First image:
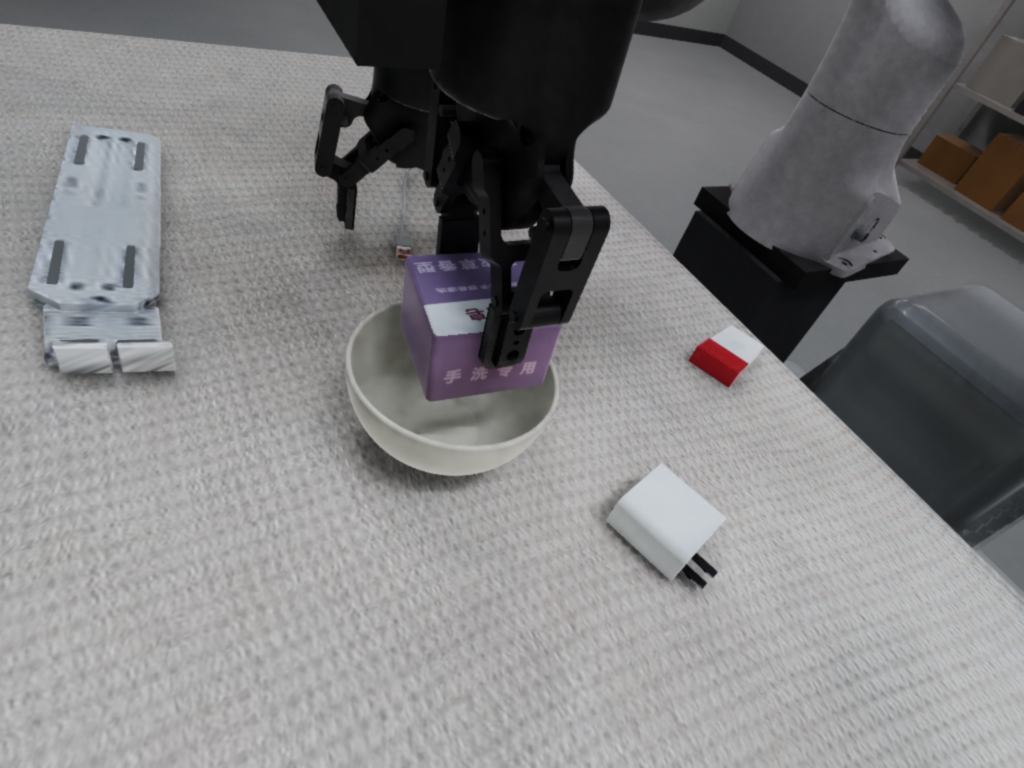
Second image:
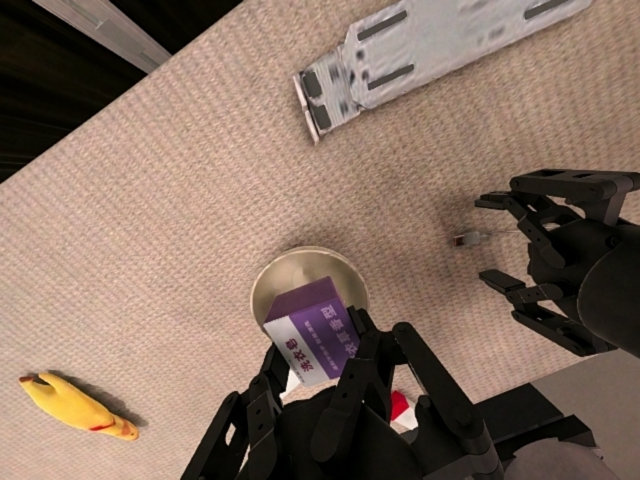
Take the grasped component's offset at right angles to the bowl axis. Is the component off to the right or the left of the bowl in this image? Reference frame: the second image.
The right

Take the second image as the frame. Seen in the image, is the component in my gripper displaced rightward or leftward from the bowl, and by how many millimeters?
Rightward, 7.5 mm

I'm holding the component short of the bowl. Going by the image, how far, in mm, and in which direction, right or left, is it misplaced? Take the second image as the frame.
7.5 mm, right

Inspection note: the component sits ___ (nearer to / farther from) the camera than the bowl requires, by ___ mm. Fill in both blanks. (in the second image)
Farther from, 6.7 mm

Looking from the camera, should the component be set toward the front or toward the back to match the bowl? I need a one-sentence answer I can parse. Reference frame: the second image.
It should be set toward the front.

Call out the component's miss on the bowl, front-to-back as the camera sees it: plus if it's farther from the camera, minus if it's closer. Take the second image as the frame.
+6.7 mm

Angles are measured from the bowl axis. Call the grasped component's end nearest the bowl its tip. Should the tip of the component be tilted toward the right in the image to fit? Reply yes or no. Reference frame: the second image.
no

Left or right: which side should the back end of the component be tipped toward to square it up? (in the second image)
Right

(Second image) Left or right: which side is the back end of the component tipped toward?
Left
